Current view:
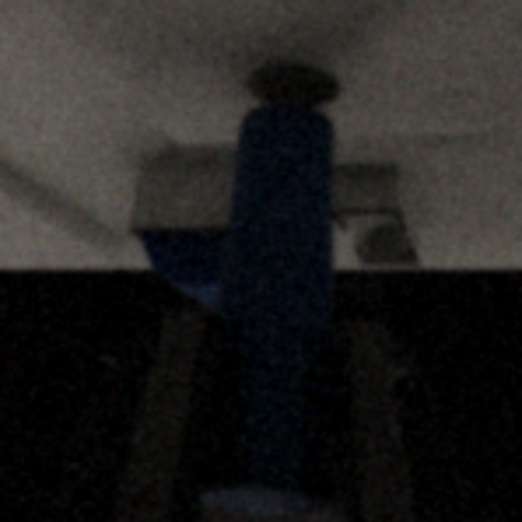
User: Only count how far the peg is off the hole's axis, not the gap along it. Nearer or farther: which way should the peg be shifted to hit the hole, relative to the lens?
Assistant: Farther
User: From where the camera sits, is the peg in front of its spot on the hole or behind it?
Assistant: in front
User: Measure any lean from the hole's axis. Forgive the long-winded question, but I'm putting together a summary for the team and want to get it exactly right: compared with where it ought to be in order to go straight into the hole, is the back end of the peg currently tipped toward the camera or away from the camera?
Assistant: Toward
